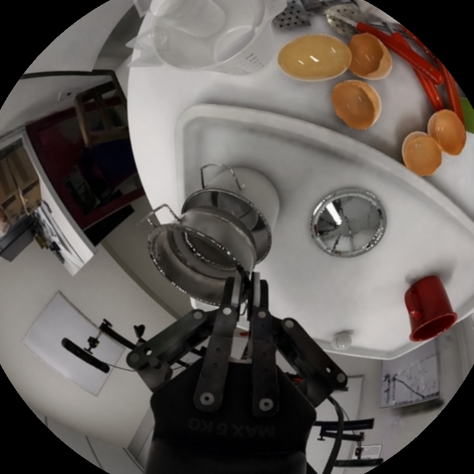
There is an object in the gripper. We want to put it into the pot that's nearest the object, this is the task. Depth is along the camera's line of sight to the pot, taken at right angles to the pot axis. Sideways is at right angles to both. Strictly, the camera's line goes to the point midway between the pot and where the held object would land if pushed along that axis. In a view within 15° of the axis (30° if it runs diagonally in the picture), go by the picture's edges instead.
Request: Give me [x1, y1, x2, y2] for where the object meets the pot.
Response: [150, 150, 300, 300]
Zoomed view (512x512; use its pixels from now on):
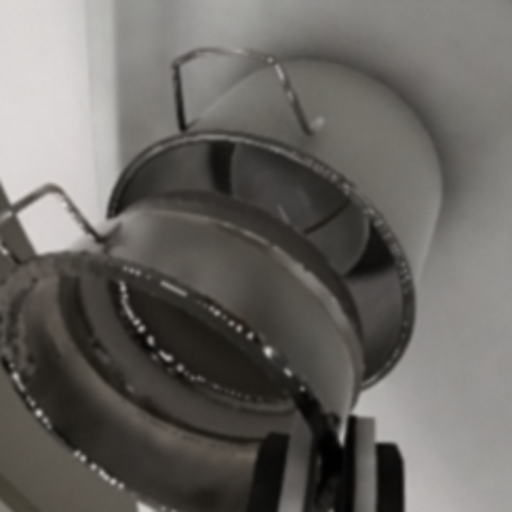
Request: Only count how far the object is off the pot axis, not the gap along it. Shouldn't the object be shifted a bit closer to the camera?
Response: Yes
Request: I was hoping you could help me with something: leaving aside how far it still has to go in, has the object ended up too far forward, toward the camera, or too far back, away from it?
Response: back
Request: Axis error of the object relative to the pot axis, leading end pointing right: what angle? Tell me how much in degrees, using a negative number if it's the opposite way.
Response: 1
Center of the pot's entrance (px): [247, 286]
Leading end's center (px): [229, 309]
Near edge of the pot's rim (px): [320, 175]
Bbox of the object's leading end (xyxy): [112, 188, 363, 405]
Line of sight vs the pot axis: 46 degrees
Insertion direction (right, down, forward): [0.33, -0.61, 0.72]
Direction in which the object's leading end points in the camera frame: [0.34, -0.61, 0.72]
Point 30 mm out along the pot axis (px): [202, 358]
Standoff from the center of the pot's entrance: 0.0035 m
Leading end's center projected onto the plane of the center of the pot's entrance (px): [234, 301]
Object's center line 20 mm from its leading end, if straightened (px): [199, 355]
